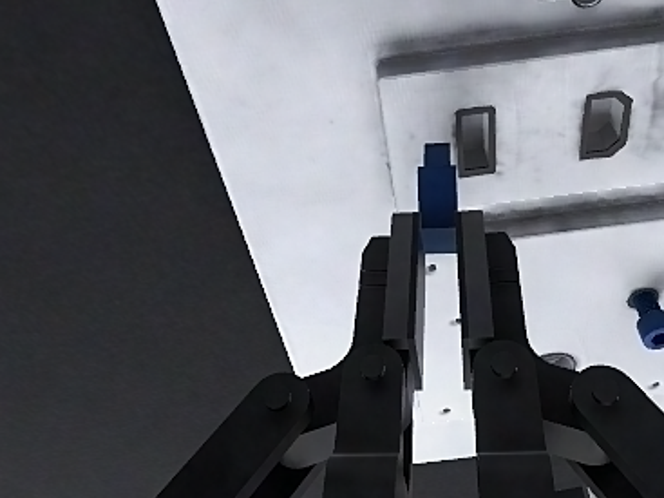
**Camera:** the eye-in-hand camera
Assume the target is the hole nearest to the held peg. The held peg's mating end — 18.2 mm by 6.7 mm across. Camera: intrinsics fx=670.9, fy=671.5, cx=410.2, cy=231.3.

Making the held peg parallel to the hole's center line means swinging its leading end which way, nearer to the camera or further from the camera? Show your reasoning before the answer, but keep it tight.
Leading end at x=438, y=168
20 mm back along its center line: x=439, y=223
If it were straight, that would be at x=447, y=218
The difference has a component of 3.2 px further from the camera
At about 2.91 px/mm, that's 3.2 / 2.91 = 1.1 mm
Its rear end leans asin(1.1 / 20) = 3° that way, so its leading end points nearer to the camera
Answer: further
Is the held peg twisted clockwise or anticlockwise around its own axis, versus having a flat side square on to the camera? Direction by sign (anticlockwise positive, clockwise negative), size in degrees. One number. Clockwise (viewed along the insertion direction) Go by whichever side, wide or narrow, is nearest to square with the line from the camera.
3
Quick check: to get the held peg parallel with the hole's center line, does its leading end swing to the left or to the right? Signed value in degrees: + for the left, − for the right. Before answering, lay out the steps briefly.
Leading end at x=438, y=168
20 mm back along its center line: x=439, y=223
If it were straight, that would be at x=447, y=218
The difference has a component of 9.8 px to the left
At about 4.0 px/mm, that's 9.8 / 4.0 = 2.4 mm
Its rear end leans asin(2.4 / 20) = 7° that way, so its leading end points to the right
Answer: 7
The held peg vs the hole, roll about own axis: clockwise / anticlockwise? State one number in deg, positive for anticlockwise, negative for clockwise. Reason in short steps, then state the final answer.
Across its leading end, its midline runs from x=426, y=169 to x=451, y=168
Matched to the hole, that would run from x=426, y=169 to x=451, y=168
So it's rolled about 0°
Answer: 0
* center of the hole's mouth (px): x=475, y=142
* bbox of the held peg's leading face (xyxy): [424, 142, 452, 193]
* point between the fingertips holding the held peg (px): x=439, y=257
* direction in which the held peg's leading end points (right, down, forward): [0.03, -0.75, 0.66]
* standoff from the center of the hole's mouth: 10.7 mm
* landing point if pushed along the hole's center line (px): x=434, y=145
